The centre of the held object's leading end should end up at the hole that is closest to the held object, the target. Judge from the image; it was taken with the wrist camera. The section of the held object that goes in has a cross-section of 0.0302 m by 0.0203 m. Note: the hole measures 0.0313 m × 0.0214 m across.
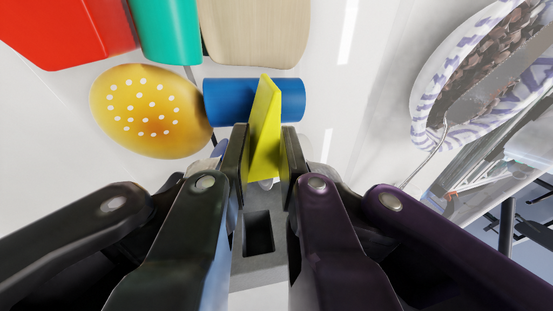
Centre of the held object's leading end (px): (258, 162)
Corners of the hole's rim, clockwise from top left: (241, 213), (269, 209), (275, 251), (242, 258)
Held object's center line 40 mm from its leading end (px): (250, 98)
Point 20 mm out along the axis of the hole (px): (255, 215)
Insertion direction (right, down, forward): [-0.01, 0.78, 0.63]
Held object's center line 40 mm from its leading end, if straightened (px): (252, 98)
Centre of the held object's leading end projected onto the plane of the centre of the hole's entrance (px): (261, 207)
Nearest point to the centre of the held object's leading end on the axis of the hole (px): (251, 186)
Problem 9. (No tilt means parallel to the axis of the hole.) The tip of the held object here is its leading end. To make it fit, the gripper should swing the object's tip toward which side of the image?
Left
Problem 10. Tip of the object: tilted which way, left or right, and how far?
1.7° to the right
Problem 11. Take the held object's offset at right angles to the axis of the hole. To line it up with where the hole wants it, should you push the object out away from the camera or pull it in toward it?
Pull in
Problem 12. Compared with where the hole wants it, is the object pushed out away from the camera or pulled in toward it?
Pushed out
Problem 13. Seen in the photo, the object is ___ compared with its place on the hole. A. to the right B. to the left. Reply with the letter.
A
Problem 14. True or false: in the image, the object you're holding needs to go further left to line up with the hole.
True
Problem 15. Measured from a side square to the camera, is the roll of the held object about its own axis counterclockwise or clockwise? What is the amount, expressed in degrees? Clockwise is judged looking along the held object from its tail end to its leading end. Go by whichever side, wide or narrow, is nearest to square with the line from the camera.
Counterclockwise, 4.5 degrees
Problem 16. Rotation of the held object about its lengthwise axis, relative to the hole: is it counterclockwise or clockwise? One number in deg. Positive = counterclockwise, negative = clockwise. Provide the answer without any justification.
3.9
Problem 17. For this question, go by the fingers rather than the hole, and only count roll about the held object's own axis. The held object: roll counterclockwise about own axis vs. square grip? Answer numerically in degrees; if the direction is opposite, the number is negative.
10.6
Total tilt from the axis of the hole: 1.7 degrees
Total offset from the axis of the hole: 19.0 mm
